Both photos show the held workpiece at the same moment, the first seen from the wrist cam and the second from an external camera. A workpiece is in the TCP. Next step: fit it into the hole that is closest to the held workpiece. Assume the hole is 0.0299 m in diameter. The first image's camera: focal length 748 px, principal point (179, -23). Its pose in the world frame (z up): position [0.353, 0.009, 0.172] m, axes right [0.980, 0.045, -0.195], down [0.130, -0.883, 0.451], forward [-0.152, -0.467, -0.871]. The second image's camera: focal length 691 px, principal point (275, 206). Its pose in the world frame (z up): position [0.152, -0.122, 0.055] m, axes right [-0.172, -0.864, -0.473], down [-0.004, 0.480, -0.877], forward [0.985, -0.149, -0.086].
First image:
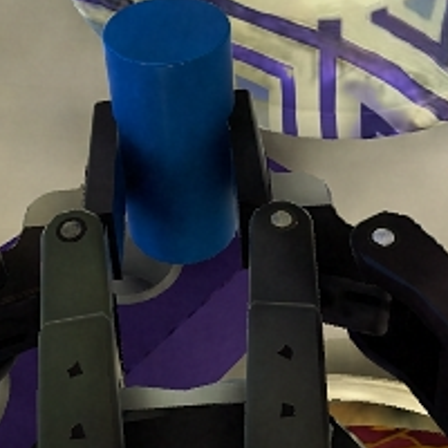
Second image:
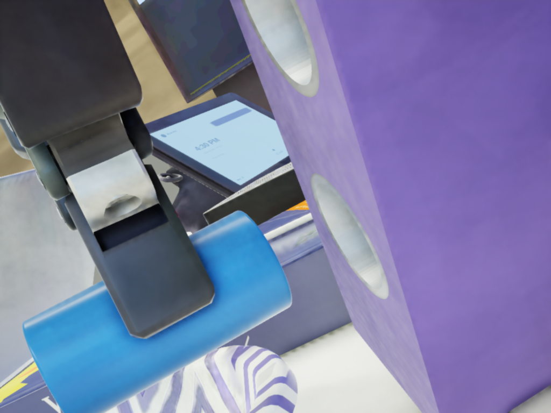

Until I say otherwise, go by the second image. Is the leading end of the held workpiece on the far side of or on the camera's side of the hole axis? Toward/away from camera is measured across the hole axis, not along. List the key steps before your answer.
The second image: leading end at (264, 258), hole at (347, 236)
The first image: leading end at (183, 221), hole at (122, 251)
Let g be the gap along the axis, d the offset away from the second image's camera, and s the offset downward in the second image
s ≈ -5.7 mm
In the second image it looks 22.0 mm out along the axis: 0.98 g + 0.22 d = 22.0
In the first image it looks 15.9 mm across the axis (right is positive): 1.0 d + 0.09 s = 15.9
Solving: g = 18.8 mm, d = 16.4 mm
Answer: far side
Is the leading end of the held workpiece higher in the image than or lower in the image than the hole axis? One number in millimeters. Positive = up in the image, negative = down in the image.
5.7
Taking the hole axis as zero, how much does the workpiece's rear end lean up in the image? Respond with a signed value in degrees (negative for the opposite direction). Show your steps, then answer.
Leading end at (264, 258)
50 mm back along its center line: (90, 354)
If it were straight, that would be at (93, 354)
The difference has a component of 1.8 px up in the image
At about 4.0 px/mm, that's 1.8 / 4.0 = 0.4 mm
Its rear end leans asin(0.4 / 50) = 0° that way
Answer: 0
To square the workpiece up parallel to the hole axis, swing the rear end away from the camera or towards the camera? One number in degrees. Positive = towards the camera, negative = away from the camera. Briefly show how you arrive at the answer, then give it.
Leading end at (264, 258)
50 mm back along its center line: (90, 354)
If it were straight, that would be at (93, 354)
The difference has a component of 4.2 px towards the camera
At about 0.73 px/mm, that's 4.2 / 0.73 = 5.8 mm
Its rear end leans asin(5.8 / 50) = 7° that way, so its leading end points away from the camera
Answer: -7
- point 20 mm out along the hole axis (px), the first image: (123, 198)
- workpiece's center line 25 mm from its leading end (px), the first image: (176, 147)
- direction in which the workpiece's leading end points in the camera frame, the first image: [0.07, 0.88, 0.47]
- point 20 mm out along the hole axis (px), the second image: (277, 276)
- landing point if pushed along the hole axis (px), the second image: (325, 223)
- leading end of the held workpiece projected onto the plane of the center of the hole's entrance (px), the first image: (180, 271)
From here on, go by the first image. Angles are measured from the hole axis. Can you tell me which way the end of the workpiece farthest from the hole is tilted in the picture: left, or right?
Left
